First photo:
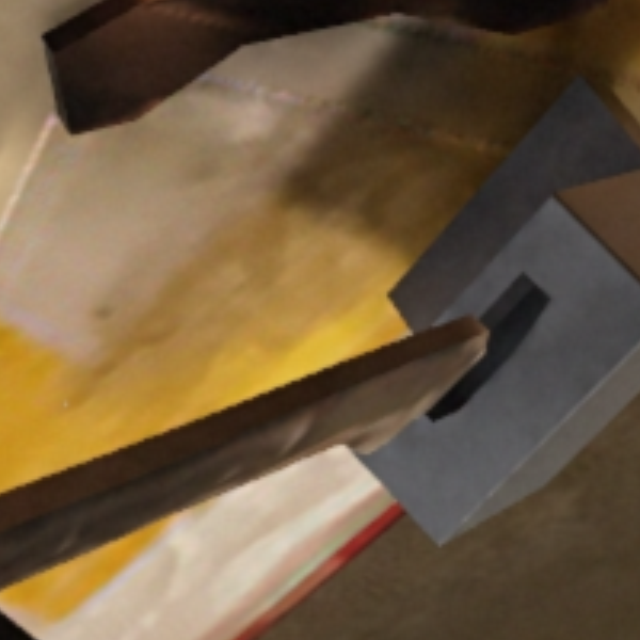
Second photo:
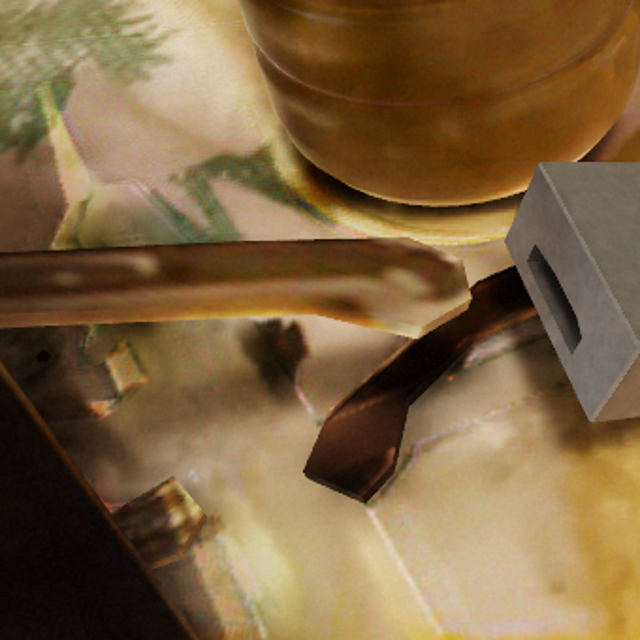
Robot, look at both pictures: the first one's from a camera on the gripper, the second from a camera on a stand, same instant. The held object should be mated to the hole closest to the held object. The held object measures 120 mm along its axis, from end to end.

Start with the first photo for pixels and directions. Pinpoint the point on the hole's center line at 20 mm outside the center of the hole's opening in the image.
(405, 382)
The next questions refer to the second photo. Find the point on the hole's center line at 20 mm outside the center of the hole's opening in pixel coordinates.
(433, 303)
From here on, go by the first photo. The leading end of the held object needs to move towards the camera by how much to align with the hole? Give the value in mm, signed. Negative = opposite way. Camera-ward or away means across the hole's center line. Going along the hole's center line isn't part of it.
-3
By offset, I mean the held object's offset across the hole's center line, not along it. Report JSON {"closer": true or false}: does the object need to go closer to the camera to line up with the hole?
{"closer": false}
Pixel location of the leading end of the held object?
(454, 369)
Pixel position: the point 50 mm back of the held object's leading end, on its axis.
(218, 470)
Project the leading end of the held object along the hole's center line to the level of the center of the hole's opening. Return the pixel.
(506, 347)
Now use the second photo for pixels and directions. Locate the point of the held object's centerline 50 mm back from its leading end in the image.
(104, 302)
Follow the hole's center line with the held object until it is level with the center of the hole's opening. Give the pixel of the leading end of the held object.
(552, 276)
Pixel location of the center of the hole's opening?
(554, 295)
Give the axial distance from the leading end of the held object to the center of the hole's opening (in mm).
14 mm
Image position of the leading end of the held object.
(467, 281)
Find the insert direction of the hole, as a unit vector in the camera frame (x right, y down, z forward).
[0.91, -0.06, 0.40]
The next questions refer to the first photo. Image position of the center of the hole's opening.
(480, 352)
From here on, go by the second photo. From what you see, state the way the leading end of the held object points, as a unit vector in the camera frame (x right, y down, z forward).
[0.91, -0.06, 0.41]
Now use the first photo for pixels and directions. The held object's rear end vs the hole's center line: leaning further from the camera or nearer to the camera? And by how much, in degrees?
0°
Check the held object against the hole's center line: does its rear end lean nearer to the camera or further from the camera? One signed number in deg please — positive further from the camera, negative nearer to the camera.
0
